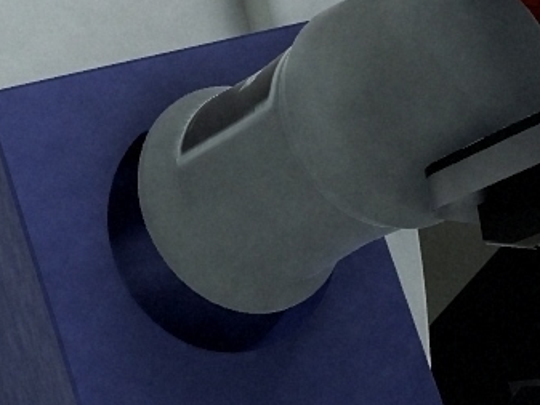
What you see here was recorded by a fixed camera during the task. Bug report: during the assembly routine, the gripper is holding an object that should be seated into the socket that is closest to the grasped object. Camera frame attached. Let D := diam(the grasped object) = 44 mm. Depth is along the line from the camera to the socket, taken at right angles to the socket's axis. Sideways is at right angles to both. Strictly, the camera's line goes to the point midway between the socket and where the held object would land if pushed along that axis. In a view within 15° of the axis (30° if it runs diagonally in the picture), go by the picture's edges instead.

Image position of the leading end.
(239, 200)
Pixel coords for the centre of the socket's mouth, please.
(226, 225)
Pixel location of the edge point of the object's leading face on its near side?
(149, 241)
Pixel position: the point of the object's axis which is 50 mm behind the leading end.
(405, 102)
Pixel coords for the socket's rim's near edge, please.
(120, 276)
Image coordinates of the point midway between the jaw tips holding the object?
(442, 88)
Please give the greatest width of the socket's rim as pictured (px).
252 px
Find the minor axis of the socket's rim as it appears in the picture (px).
223 px
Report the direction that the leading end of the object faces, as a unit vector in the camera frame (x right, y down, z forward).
[-0.50, 0.34, 0.80]
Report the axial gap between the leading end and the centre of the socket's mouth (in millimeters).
10 mm
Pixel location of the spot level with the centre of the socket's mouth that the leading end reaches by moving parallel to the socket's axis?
(218, 210)
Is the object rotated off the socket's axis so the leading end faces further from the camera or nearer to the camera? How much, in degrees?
nearer, 9°
